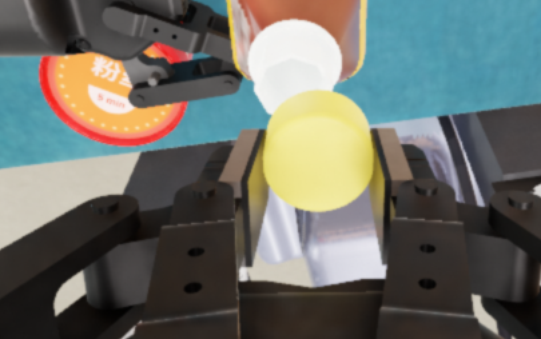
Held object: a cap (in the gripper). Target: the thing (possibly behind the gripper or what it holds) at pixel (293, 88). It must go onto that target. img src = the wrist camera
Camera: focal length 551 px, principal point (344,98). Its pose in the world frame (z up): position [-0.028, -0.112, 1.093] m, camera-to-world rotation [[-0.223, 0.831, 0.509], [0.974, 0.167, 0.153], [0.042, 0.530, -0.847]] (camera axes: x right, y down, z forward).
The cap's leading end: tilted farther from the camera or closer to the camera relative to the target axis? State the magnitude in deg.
Farther, 10 deg

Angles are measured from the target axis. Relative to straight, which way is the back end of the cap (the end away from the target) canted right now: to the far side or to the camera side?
Camera side

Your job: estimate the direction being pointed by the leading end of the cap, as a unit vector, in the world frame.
[0.17, 0.03, -0.98]

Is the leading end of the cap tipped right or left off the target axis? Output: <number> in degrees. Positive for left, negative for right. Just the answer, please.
0

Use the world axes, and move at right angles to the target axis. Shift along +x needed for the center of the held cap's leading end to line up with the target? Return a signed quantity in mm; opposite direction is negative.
-3.2

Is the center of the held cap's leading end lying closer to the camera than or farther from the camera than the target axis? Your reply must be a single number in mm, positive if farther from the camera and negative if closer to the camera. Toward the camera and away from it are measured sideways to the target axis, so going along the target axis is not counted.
4.6

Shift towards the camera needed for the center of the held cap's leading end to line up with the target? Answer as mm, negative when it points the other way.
4.6

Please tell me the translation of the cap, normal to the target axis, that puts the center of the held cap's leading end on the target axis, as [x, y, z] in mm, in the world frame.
[-3.2, -8.8, 0.0]
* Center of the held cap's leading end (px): (318,137)
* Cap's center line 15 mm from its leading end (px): (318,161)
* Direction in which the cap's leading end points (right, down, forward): [-0.05, -0.37, 0.93]
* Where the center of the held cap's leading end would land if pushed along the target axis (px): (318,101)
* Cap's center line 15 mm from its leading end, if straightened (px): (318,169)
